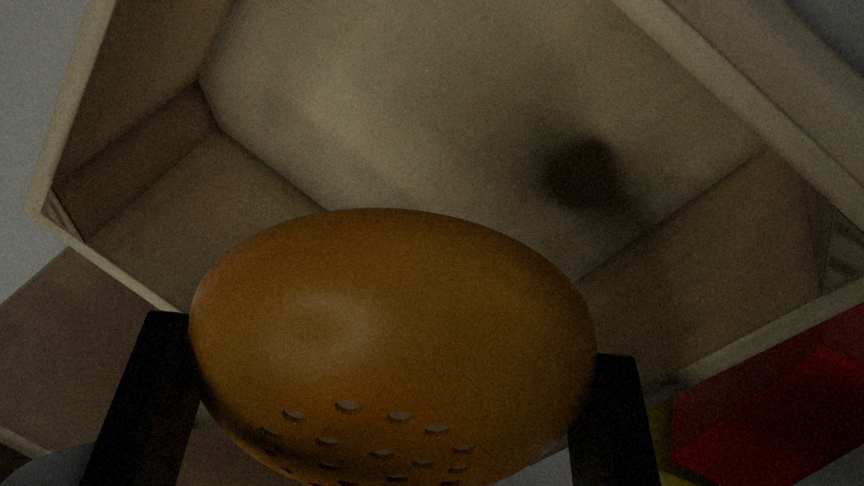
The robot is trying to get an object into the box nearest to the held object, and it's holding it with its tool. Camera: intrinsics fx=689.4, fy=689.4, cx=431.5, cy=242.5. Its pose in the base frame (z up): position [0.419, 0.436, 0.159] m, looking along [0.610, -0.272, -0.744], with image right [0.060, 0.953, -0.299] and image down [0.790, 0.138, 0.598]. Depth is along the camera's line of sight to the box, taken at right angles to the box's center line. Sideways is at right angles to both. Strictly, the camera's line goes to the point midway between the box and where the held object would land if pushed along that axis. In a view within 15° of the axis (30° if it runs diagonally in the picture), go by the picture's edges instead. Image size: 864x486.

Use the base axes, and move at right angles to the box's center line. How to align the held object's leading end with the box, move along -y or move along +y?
-y
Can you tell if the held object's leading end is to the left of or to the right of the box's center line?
Right
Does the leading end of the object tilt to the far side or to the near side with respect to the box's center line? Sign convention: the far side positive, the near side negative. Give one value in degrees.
-1
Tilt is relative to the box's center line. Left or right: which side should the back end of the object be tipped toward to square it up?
Left
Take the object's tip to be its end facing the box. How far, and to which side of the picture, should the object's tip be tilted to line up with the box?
17° to the right
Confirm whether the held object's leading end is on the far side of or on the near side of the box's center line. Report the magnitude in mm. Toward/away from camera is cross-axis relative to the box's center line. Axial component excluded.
8.4 mm to the far side
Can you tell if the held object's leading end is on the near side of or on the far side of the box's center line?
Far side
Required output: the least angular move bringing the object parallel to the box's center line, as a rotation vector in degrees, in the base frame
[15, -8, 0]
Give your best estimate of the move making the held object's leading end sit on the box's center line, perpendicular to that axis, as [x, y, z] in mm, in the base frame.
[-13.8, -8.8, 0.0]
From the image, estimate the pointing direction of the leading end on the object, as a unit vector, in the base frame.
[-0.14, -0.25, -0.96]
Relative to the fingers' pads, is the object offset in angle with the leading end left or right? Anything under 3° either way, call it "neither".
neither
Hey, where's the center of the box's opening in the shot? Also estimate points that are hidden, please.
(374, 230)
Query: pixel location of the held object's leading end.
(393, 351)
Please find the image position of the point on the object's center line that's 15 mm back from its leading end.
(386, 424)
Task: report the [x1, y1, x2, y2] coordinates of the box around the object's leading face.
[192, 205, 595, 447]
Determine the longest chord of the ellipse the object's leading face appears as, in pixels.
404
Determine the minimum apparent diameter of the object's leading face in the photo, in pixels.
242
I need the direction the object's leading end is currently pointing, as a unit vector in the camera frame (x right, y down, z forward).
[0.04, -0.71, 0.70]
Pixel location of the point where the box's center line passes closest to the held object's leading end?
(339, 287)
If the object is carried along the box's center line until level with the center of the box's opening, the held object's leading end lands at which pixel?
(422, 290)
